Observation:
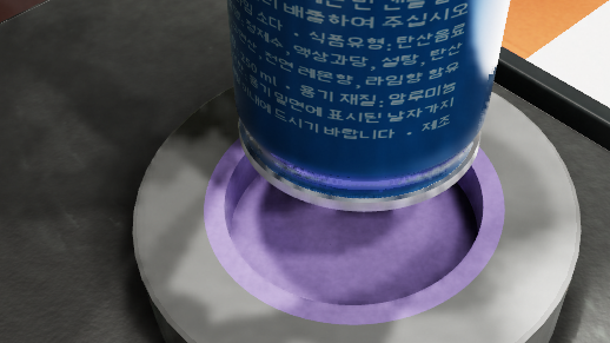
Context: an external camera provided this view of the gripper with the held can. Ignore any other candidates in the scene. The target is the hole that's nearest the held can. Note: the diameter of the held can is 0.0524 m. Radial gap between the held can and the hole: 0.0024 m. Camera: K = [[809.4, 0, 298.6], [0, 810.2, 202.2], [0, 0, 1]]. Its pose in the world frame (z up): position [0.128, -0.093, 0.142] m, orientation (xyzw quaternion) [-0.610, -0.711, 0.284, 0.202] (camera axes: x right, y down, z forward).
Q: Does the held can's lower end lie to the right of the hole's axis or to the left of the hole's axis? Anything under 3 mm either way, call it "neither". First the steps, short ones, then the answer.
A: Leading end at (358, 127), hole at (352, 196)
Gap along the axis ≈ 13.1 mm
Pushed straight in, it lands at (358, 168)
Its miss has a component of 6.7 px right
Scale that way ≈ 4.44 px/mm
Offset = 6.7 / 4.44 = 1.5 mm
Answer: neither

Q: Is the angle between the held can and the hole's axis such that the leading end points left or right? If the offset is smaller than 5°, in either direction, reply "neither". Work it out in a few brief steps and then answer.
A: Leading end at (358, 127)
20 mm back along its center line: (363, 50)
If it were straight, that would be at (358, 54)
The difference has a component of 4.9 px right
At about 5.05 px/mm, that's 4.9 / 5.05 = 1.0 mm
Its tail end leans asin(1.0 / 20) = 3° that way, so its leading end points left
Answer: neither

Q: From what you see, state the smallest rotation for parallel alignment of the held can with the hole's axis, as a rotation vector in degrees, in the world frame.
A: [2, 5, 0]

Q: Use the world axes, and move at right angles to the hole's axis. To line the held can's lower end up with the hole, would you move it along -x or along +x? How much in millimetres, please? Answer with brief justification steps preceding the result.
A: Move right ≈ -1.5 mm, along [-0.13, 0.99, 0.00]
Move to the far side ≈ -8.6 mm, along [-0.99, -0.13, 0.00]
x: -1.5 × -0.13 + -8.6 × -0.99 = 8.7 mm
Answer: +x, 8.7 mm

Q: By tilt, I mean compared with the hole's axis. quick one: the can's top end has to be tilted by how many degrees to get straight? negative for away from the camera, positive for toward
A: +4°

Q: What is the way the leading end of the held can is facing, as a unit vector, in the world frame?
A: [0.08, -0.04, -1.00]

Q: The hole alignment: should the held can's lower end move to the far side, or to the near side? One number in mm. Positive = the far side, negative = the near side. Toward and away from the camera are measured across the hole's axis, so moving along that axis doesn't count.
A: -8.6

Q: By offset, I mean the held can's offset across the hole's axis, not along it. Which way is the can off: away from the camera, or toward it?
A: away

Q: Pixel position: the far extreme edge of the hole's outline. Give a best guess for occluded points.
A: (351, 108)

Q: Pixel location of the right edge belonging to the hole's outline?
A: (482, 195)

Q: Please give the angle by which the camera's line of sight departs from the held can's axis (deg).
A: 50°

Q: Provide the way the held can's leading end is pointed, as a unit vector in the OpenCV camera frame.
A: [0.01, 0.70, 0.71]

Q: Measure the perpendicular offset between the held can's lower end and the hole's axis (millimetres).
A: 8.7 mm
